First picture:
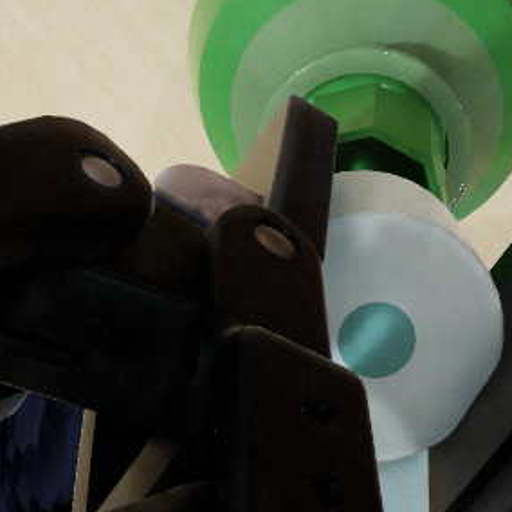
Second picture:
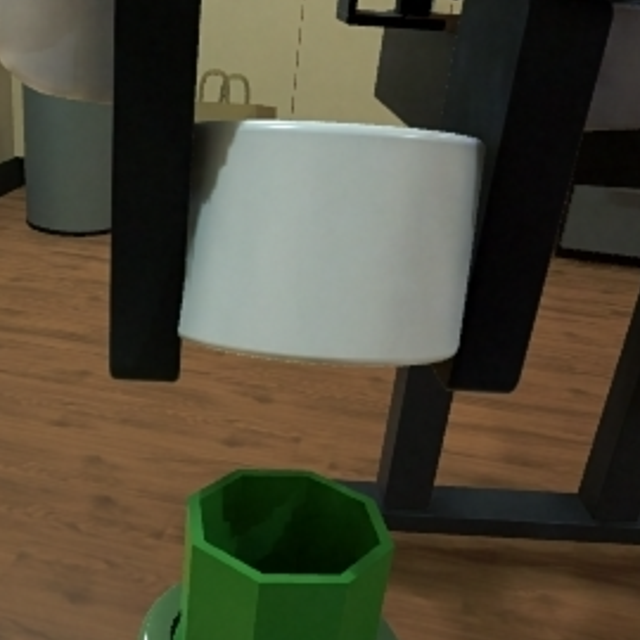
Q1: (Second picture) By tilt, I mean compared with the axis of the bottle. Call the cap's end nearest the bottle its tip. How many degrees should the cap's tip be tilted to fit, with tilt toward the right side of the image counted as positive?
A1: -2°
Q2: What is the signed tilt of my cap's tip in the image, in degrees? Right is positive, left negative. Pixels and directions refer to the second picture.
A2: 2°
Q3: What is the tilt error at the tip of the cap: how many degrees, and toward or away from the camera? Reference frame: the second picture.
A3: 13° toward the camera
